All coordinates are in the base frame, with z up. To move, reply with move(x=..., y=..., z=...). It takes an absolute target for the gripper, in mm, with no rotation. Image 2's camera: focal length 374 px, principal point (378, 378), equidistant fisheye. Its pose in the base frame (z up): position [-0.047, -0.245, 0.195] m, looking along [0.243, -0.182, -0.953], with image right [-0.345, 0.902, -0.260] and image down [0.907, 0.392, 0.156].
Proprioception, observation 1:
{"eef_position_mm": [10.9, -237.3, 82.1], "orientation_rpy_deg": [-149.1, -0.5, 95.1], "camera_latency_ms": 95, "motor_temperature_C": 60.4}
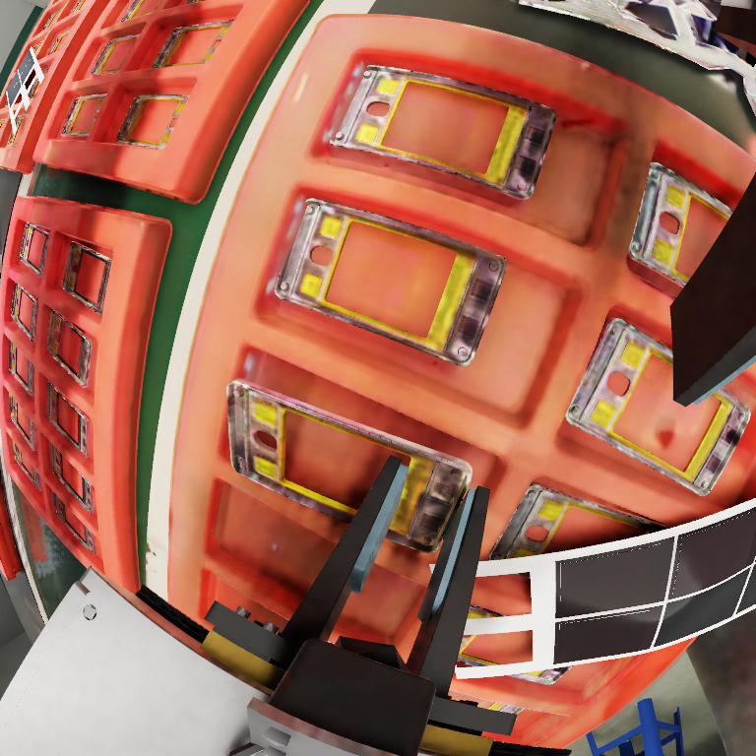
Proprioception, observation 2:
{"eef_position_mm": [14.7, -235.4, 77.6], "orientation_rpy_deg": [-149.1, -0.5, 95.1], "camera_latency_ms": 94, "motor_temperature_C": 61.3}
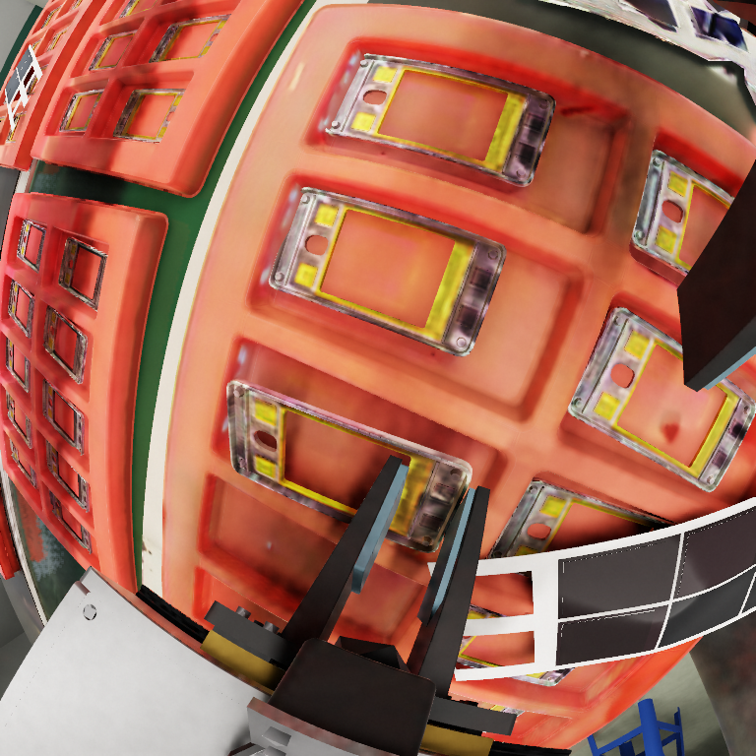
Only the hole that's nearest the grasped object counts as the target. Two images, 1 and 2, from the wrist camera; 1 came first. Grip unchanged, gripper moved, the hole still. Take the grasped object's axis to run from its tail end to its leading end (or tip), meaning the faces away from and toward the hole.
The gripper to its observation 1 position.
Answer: move(x=10.9, y=-237.3, z=82.1)
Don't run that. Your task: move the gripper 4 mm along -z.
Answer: move(x=14.7, y=-235.4, z=73.6)
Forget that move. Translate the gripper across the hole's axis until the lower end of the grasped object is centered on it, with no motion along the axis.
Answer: move(x=18.8, y=-237.7, z=77.6)
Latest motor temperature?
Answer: 61.3 C
